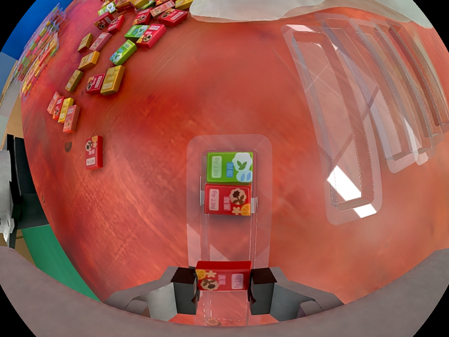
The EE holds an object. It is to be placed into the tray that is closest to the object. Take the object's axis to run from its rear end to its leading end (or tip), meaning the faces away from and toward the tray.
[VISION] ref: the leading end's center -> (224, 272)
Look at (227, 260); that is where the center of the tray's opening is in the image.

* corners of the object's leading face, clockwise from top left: (196, 259), (252, 259), (249, 282), (199, 282)
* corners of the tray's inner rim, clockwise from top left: (201, 149), (256, 149), (247, 331), (205, 328)
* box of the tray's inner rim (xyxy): [201, 149, 256, 331]
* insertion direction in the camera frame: [0.12, 0.06, 0.99]
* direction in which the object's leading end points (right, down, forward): [-0.01, -0.21, 0.98]
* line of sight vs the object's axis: 46 degrees
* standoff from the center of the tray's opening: 11 mm
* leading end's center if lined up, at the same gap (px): (225, 270)
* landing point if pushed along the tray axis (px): (227, 262)
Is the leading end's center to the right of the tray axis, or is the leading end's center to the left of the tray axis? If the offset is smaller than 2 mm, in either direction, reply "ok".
ok
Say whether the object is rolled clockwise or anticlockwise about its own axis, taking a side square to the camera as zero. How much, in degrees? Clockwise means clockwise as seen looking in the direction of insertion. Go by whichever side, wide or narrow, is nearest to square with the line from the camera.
clockwise, 1 degree
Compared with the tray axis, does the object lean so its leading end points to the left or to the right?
left
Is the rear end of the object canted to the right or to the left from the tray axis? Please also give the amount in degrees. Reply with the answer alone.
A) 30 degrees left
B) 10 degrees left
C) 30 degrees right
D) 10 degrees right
D
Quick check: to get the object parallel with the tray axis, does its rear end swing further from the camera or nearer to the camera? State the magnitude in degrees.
nearer, 14 degrees
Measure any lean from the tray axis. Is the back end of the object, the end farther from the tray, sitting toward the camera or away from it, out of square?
Away from it
